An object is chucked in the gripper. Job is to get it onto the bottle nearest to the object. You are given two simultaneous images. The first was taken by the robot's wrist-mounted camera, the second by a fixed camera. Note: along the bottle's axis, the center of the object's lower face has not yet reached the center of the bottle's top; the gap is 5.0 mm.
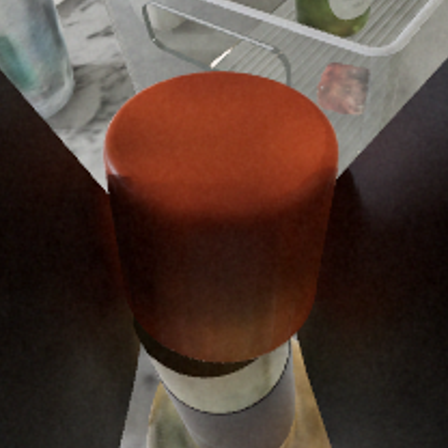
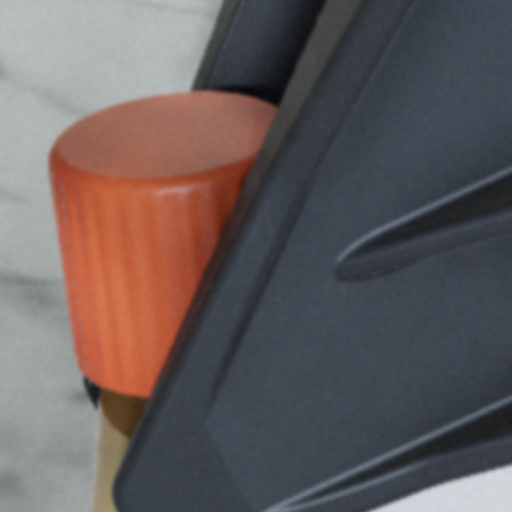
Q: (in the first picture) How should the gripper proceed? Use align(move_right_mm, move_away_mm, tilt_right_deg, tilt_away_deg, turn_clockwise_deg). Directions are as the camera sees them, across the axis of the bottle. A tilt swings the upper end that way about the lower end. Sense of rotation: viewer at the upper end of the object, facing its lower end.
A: align(-2.3, -0.1, -10, -8, 0)
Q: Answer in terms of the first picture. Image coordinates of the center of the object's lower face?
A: (217, 267)
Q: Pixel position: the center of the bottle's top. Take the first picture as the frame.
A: (205, 291)
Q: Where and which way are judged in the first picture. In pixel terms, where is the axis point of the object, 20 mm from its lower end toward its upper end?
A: (219, 142)
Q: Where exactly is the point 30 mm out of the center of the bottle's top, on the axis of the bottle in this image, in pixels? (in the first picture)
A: (159, 143)
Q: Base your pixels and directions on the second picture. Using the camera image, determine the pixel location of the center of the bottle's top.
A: (206, 401)
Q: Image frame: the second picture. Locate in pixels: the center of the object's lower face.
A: (200, 344)
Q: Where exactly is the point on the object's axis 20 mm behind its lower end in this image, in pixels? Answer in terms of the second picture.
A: (172, 152)
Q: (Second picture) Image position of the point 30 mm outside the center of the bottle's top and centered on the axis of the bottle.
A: (225, 126)
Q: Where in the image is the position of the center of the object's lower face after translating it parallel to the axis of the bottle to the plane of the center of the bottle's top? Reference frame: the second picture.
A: (196, 388)
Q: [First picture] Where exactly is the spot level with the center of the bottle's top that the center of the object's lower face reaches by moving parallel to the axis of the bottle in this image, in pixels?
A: (222, 285)
